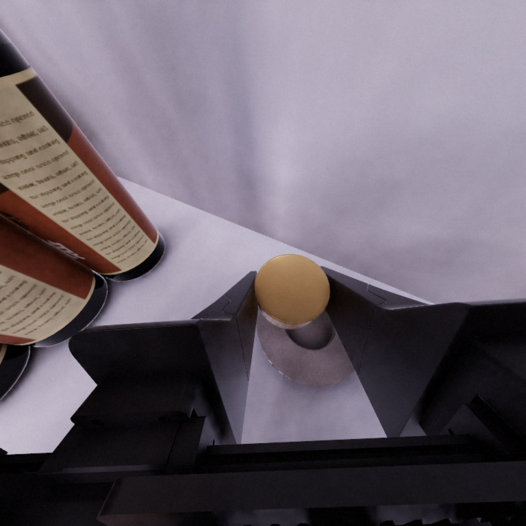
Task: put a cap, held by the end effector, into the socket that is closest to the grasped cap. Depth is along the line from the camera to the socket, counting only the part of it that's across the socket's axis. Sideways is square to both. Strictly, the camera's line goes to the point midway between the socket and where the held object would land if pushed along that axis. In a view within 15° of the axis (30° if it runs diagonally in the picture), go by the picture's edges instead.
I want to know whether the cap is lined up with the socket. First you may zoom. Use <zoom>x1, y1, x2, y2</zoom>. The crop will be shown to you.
<zoom>200, 210, 390, 400</zoom>
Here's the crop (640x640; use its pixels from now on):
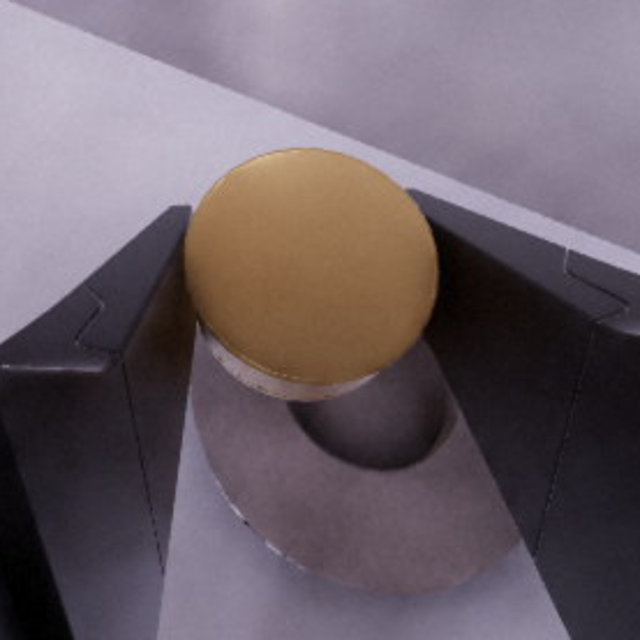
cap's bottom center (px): [297, 293]
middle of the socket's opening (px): [368, 372]
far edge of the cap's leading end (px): [341, 211]
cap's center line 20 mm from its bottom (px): [306, 259]
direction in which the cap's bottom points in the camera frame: [0.06, 0.45, 0.89]
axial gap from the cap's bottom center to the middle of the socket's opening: 30.4 mm
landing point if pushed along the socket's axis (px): [285, 341]
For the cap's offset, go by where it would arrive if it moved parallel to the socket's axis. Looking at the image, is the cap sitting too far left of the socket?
Yes
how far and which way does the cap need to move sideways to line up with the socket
19.0 mm right
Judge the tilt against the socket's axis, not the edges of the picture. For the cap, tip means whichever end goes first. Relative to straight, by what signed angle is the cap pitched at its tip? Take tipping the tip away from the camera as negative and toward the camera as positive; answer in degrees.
-6°
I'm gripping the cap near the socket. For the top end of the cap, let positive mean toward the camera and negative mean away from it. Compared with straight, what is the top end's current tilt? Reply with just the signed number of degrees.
6
